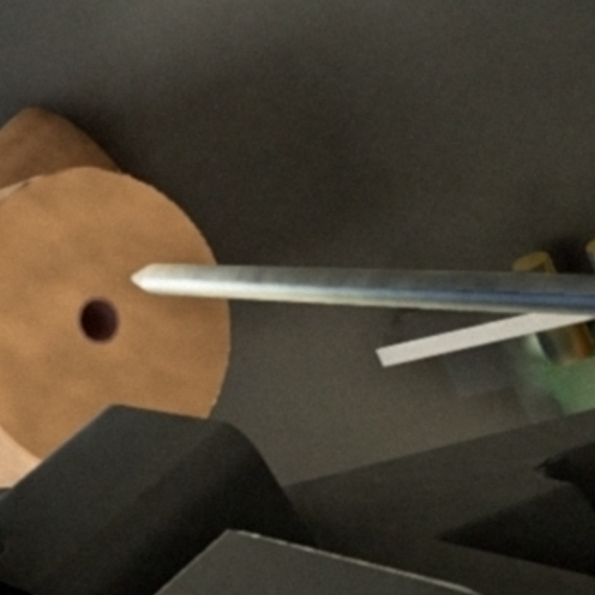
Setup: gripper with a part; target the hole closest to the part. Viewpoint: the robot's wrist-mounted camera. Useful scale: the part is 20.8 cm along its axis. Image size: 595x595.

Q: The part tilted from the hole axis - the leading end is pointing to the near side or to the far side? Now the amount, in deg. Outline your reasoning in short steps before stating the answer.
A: If it were straight, the part would be seen about 30° from end-on
It's seen about 28° from end-on
Its tail end leans 30 - 28 = 2° to the near side, so its leading end points to the far side
=> 2 degrees to the far side
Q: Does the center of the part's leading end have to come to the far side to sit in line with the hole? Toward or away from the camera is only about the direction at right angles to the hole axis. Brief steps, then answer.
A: Leading end at (134, 278), hole at (98, 320)
Gap along the axis ≈ 5.6 mm
Pushed straight in, it lands at (114, 282)
Its miss has a component of 24.0 px to the far side
Scale that way ≈ 6.25 px/mm
Offset = 24.0 / 6.25 = 3.8 mm
=> no
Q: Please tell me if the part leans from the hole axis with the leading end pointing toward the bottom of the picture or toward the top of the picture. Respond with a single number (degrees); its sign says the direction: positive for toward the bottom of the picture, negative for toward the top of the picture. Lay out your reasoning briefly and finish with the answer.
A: Leading end at (134, 278)
50 mm back along its center line: (336, 287)
If it were straight, that would be at (342, 227)
The difference has a component of 57.0 px toward the bottom of the picture
At about 8.64 px/mm, that's 57.0 / 8.64 = 6.6 mm
Its tail end leans asin(6.6 / 50) = 8° that way, so its leading end points toward the top of the picture
=> -8
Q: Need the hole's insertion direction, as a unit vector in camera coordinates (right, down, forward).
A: [-0.45, 0.21, 0.87]
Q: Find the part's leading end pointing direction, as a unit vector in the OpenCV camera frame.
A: [-0.43, 0.07, 0.90]
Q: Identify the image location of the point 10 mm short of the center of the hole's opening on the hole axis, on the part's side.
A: (133, 313)
